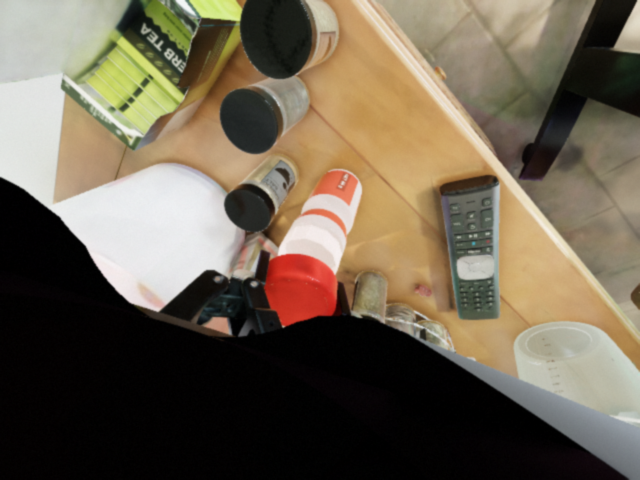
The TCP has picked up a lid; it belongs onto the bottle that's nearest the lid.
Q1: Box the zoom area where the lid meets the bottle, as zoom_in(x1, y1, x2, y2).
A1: zoom_in(250, 210, 380, 340)
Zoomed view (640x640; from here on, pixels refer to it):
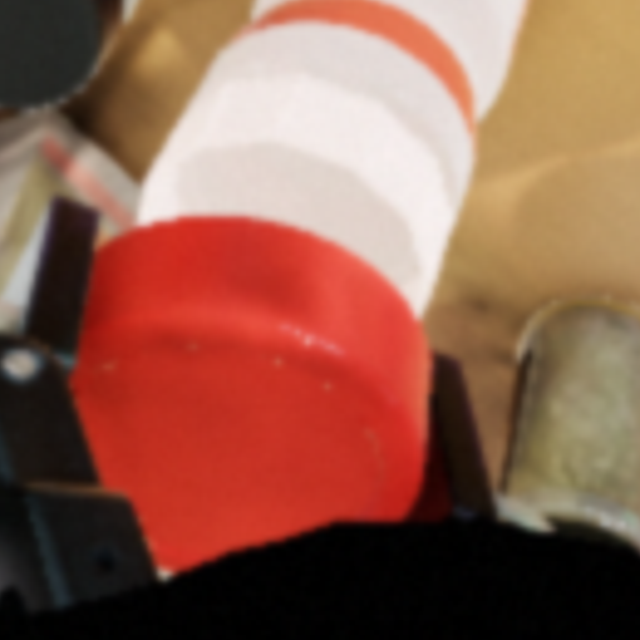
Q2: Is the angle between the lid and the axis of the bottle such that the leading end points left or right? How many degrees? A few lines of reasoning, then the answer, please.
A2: Leading end at (239, 359)
10 mm back along its center line: (228, 411)
If it were straight, that would be at (217, 410)
The difference has a component of 11.0 px right
At about 7.27 px/mm, that's 11.0 / 7.27 = 1.5 mm
Its tail end leans asin(1.5 / 10) = 9° that way, so its leading end points left
Final answer: Left, 9°
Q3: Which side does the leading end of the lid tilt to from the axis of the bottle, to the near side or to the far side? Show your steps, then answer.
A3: Leading end at (239, 359)
10 mm back along its center line: (228, 411)
If it were straight, that would be at (217, 410)
The difference has a component of 3.0 px to the near side
At about 4.59 px/mm, that's 3.0 / 4.59 = 0.7 mm
Its tail end leans asin(0.7 / 10) = 4° that way, so its leading end points to the far side
Final answer: Far side
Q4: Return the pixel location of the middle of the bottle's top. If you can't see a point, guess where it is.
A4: (281, 258)
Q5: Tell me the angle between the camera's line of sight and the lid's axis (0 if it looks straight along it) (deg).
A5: 47°
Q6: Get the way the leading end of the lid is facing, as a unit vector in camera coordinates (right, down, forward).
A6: [0.08, -0.60, 0.80]
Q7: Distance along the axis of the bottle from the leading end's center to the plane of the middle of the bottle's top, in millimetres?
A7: 22.3 mm
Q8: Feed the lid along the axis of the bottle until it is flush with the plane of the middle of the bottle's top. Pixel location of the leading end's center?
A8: (281, 257)
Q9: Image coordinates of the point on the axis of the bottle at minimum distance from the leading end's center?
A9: (239, 360)
